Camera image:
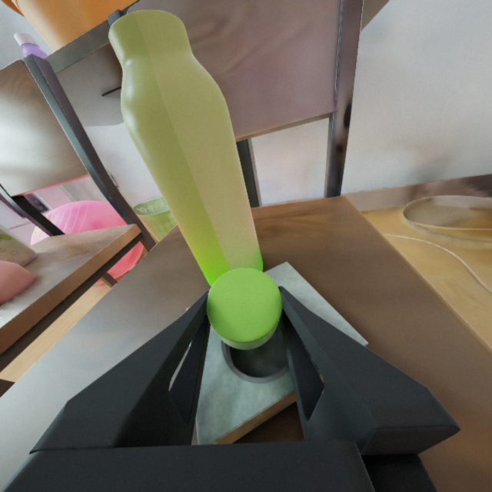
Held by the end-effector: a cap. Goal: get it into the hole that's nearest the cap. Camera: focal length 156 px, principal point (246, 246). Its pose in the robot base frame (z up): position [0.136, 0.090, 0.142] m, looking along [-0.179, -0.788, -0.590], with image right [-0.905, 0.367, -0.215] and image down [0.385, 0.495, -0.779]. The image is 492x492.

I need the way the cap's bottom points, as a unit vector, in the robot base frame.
[0.09, -0.23, -0.97]
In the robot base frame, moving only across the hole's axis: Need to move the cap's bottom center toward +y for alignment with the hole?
yes
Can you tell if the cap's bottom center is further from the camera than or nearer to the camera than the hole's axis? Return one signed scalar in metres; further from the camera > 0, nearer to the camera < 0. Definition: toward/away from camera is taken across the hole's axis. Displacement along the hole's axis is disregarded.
0.0138
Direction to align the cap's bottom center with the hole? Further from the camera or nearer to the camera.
nearer
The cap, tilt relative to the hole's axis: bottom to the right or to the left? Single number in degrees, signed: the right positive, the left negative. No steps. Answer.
-5.9
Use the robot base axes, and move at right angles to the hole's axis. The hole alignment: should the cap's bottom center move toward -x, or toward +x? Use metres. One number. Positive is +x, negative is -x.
-0.0025
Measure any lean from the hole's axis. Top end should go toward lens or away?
away
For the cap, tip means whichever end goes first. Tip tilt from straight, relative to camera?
13.3° away from the camera.
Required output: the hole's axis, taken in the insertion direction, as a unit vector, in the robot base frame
[0.00, 0.00, -1.00]
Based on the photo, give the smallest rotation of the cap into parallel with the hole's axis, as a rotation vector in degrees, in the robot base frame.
[14, 5, 0]
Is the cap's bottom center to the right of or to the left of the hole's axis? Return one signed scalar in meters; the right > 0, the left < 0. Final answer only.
-0.0032
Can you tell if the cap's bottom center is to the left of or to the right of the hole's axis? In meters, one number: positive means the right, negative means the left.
-0.0032
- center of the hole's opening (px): (258, 332)
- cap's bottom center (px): (245, 311)
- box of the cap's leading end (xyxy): [212, 282, 278, 349]
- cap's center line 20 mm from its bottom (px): (244, 299)
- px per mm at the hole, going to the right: 1.4
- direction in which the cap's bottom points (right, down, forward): [0.04, 0.67, 0.74]
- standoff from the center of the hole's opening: 0.0092 m
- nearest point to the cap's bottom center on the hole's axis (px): (256, 326)
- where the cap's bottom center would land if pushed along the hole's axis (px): (247, 317)
